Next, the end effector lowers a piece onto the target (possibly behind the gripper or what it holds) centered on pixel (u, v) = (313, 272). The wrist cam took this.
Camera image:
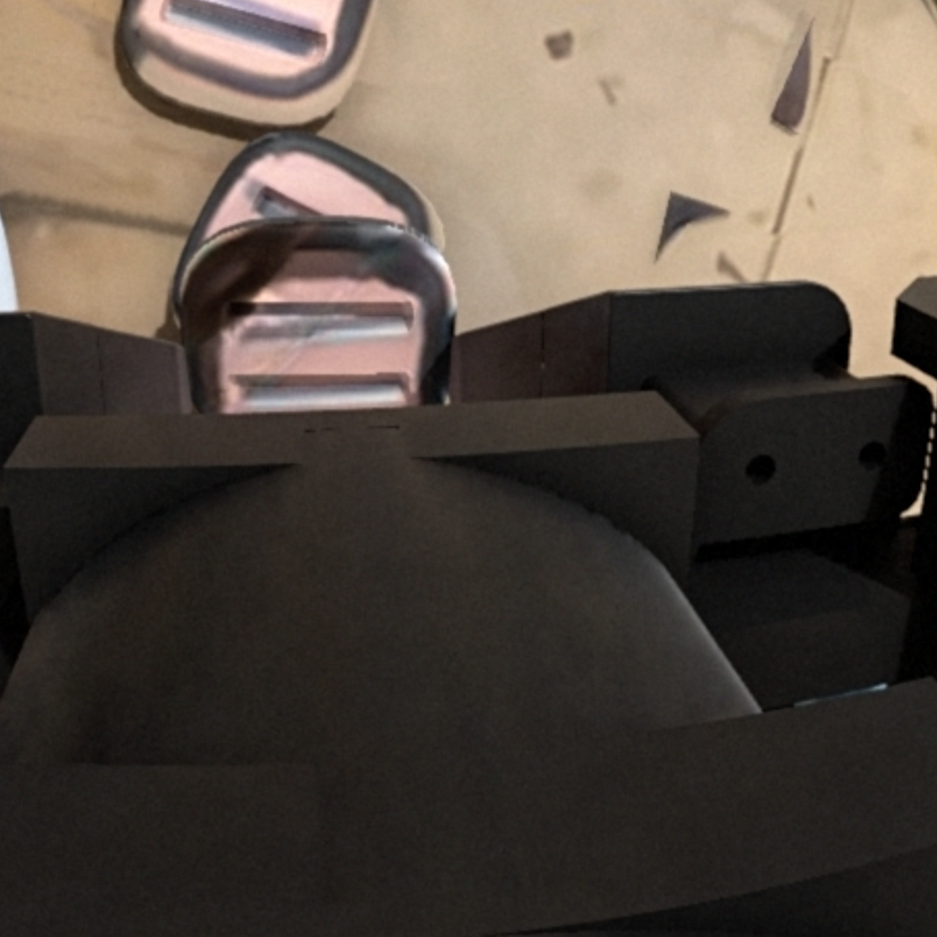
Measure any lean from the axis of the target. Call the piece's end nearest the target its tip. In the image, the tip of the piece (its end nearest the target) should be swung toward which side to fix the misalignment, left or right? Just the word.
left
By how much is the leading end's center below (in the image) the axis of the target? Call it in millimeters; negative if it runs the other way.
8.9
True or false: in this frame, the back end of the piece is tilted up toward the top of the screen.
False
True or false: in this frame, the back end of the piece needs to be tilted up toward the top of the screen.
True
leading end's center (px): [318, 330]
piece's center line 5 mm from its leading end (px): [318, 347]
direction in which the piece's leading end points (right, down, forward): [-0.06, -0.47, 0.88]
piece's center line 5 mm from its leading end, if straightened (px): [323, 334]
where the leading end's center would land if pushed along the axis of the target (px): [305, 323]
